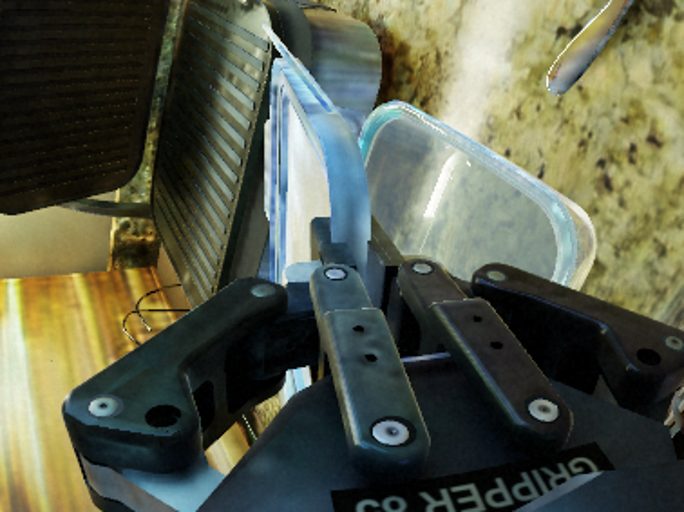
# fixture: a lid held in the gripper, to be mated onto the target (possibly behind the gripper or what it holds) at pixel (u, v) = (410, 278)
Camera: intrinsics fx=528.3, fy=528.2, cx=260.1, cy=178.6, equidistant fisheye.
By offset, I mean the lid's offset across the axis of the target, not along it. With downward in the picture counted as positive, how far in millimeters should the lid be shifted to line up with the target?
+14 mm
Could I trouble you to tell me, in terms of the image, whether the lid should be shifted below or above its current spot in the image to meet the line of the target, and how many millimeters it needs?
Below, 14 mm
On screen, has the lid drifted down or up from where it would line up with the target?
Up
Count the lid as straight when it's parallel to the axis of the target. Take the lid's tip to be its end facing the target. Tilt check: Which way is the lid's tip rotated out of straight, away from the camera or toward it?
The tip is rotated 23° toward the camera.
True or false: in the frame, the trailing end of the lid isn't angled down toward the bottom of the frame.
True
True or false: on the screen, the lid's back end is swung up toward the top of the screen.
True
